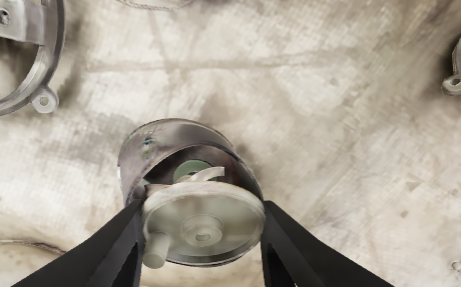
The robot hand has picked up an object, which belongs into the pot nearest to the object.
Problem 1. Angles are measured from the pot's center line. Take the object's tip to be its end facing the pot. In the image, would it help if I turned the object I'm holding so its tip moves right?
No
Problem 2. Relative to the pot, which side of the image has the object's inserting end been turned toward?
Right
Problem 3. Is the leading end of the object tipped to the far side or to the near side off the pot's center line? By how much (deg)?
18 degrees to the near side
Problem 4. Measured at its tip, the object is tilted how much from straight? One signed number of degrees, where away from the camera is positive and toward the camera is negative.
-18°
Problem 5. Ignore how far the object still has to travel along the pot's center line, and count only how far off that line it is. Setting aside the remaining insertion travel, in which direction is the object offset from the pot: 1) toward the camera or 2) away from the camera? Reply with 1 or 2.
1
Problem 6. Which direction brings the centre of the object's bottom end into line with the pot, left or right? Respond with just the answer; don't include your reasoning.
Left
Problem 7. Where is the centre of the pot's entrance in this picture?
(198, 212)
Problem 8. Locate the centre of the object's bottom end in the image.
(202, 219)
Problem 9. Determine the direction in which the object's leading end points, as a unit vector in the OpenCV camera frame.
[-0.04, -0.72, 0.69]
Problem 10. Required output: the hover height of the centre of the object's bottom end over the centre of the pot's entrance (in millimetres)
40.1
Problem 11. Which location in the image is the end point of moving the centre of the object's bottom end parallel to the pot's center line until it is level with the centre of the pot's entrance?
(198, 169)
